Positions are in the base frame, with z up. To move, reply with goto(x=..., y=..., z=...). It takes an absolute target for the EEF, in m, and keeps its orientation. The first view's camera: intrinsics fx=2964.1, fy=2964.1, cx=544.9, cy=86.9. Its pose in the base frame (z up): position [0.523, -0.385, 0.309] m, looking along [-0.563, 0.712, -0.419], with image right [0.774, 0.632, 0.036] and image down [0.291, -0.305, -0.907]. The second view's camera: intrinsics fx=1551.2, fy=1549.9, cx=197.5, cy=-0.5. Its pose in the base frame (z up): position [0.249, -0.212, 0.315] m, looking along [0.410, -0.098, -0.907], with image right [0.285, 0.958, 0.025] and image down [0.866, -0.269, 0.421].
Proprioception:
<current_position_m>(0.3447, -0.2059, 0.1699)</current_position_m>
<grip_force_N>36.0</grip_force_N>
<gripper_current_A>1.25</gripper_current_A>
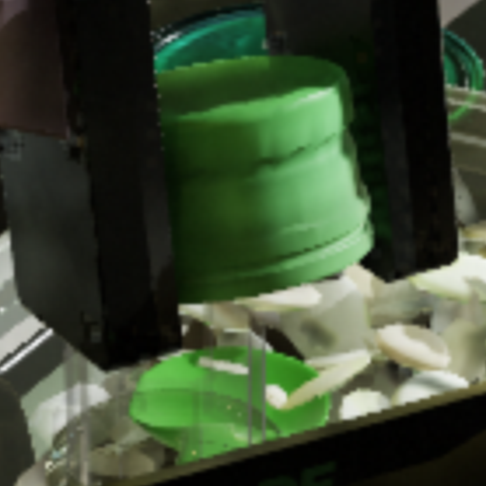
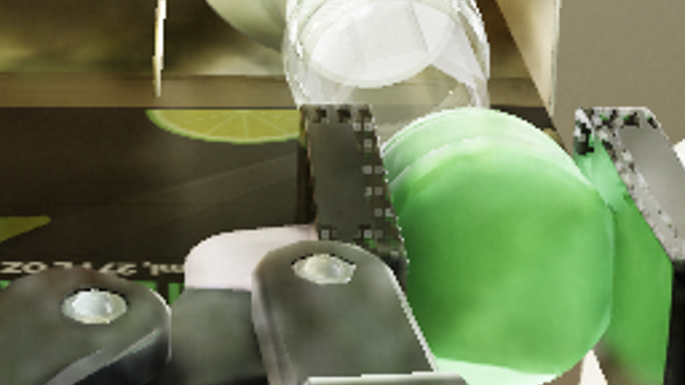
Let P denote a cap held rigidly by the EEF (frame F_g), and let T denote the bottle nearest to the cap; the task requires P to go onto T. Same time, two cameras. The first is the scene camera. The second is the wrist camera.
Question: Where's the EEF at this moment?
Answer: (0.3447, -0.2059, 0.1699)
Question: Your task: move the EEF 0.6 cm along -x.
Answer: goto(x=0.3387, y=-0.2059, z=0.1699)
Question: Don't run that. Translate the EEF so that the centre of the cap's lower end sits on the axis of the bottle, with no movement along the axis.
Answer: goto(x=0.3375, y=-0.2094, z=0.1699)
